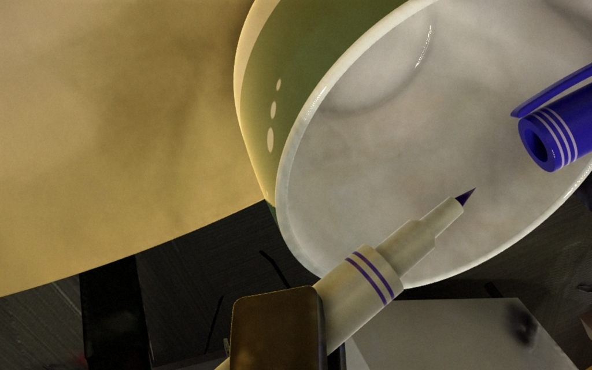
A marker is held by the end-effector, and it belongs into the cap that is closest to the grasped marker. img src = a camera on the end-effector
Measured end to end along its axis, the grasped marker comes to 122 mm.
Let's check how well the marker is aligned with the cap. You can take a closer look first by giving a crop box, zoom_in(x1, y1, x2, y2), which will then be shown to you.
zoom_in(322, 10, 592, 280)
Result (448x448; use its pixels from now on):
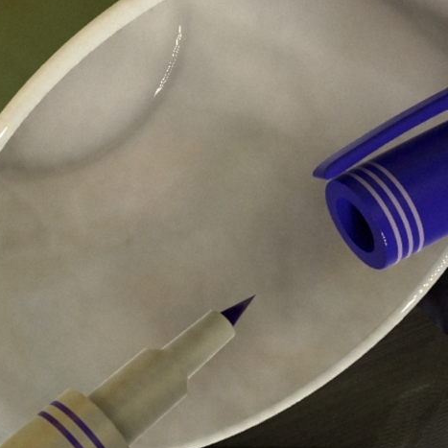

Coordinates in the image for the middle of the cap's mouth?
(354,225)

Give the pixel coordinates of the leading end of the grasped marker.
(256,294)

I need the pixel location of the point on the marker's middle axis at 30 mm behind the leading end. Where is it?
(123,407)

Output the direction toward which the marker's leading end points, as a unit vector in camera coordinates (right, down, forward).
[0.77, -0.60, 0.19]

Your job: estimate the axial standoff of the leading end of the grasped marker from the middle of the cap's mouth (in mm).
22.7 mm

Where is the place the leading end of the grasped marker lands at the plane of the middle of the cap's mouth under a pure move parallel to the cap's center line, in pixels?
(379,229)

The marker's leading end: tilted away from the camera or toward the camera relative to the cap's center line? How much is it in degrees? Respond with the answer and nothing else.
Away, 13°

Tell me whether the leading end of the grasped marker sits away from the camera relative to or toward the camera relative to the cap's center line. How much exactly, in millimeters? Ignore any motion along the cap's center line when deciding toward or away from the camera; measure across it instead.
Toward, 8.7 mm

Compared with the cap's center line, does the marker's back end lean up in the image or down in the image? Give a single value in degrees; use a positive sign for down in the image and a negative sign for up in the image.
12

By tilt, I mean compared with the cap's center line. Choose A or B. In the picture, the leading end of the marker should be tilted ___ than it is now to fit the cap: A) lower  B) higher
A
